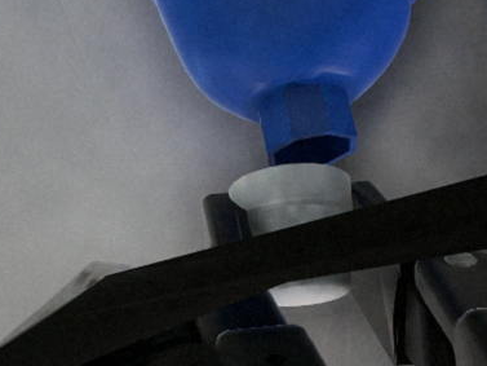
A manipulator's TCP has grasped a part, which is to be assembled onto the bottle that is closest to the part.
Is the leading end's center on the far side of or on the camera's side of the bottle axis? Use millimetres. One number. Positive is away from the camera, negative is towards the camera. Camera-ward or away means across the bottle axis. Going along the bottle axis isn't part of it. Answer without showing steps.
-2

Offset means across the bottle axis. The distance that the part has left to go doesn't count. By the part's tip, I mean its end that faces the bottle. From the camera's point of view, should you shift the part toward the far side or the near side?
The far side

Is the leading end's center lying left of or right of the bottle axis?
Left

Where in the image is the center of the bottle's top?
(311, 152)

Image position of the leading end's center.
(288, 185)

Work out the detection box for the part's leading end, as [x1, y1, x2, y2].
[228, 161, 349, 206]

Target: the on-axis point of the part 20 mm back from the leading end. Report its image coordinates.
(301, 278)

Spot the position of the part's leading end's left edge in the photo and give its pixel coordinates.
(228, 194)

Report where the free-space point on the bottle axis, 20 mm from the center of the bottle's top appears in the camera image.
(331, 241)

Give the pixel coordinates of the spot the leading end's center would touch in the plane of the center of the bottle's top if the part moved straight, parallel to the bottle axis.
(282, 155)
